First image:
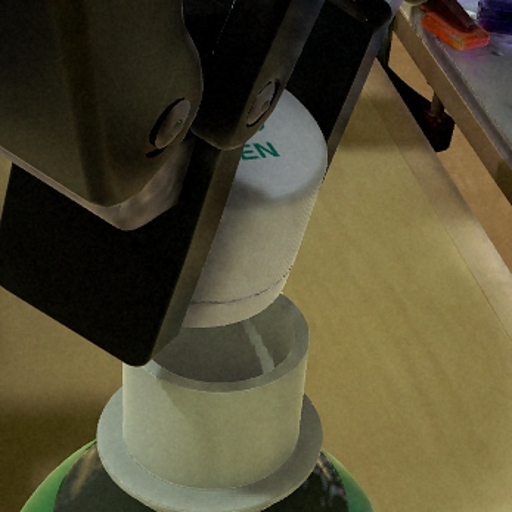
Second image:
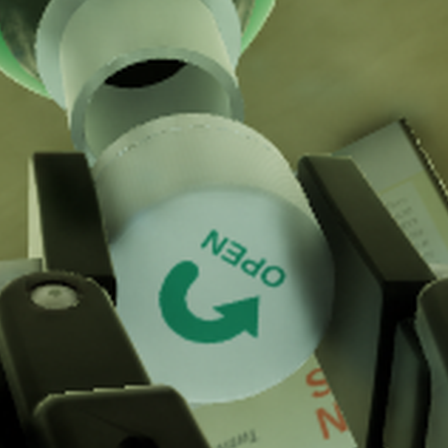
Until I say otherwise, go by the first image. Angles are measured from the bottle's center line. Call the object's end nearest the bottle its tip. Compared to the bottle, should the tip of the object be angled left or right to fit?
Right.
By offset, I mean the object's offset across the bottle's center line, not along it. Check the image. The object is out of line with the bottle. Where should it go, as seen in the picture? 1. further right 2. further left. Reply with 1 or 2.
1
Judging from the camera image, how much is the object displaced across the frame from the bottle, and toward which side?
6.3 mm toward the left
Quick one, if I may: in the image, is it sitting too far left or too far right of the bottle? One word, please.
left
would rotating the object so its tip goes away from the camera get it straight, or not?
no
